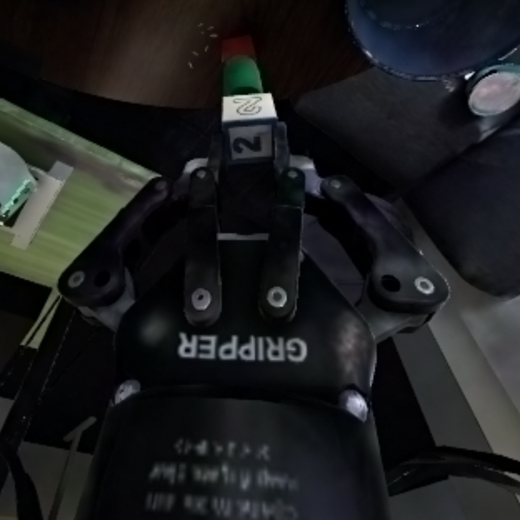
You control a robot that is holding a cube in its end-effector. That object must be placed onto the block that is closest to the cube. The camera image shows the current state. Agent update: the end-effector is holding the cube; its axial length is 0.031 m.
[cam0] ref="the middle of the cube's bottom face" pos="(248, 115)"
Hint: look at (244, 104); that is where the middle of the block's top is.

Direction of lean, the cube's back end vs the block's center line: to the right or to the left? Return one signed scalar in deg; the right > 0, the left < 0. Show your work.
Leading end at (248, 115)
30 mm back along its center line: (251, 141)
If it were straight, that would be at (251, 140)
The difference has a component of 1.0 px to the left
At about 1.74 px/mm, that's 1.0 / 1.74 = 0.6 mm
Its back end leans asin(0.6 / 30) = 1° that way, so its leading end points to the right
Answer: -1
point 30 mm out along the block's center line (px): (247, 127)
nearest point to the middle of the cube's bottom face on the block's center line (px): (245, 113)
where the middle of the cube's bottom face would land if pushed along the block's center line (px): (247, 106)
